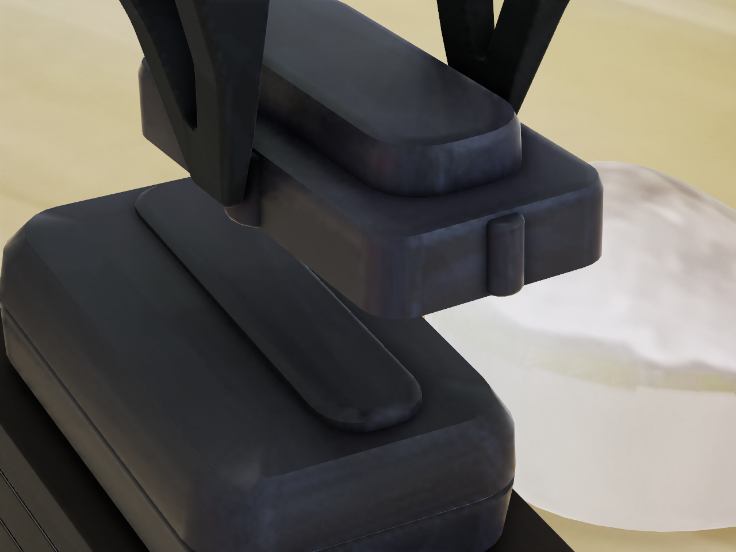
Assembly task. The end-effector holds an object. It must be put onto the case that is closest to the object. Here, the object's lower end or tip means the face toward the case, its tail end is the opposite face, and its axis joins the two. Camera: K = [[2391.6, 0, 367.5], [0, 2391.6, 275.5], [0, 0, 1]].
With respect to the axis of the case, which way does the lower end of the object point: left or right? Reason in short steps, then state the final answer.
Lower end at [358, 187]
20 mm back along its center line: [356, 90]
If it were straight, that would be at [364, 94]
The difference has a component of 8.5 px left
At about 5.34 px/mm, that's 8.5 / 5.34 = 1.6 mm
Its tail end leans asin(1.6 / 20) = 5° that way, so its lower end points right
Final answer: right

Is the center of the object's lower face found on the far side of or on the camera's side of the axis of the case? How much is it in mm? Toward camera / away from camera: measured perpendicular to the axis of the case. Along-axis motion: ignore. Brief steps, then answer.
Lower end at [358, 187], case at [270, 286]
Gap along the axis ≈ 34.0 mm
Pushed straight on, it lands at [349, 334]
Its miss has a component of 44.2 px towards the camera
Scale that way ≈ 2.71 px/mm
Offset = 44.2 / 2.71 = 16.3 mm
Final answer: 16.3 mm to the camera's side

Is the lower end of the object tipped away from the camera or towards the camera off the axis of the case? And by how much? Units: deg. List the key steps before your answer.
Lower end at [358, 187]
20 mm back along its center line: [356, 90]
If it were straight, that would be at [364, 94]
The difference has a component of 4.3 px away from the camera
At about 2.5 px/mm, that's 4.3 / 2.5 = 1.7 mm
Its tail end leans asin(1.7 / 20) = 5° that way, so its lower end points towards the camera
Final answer: 5 degrees towards

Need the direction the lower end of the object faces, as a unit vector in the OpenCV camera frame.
[0.02, 0.89, 0.46]
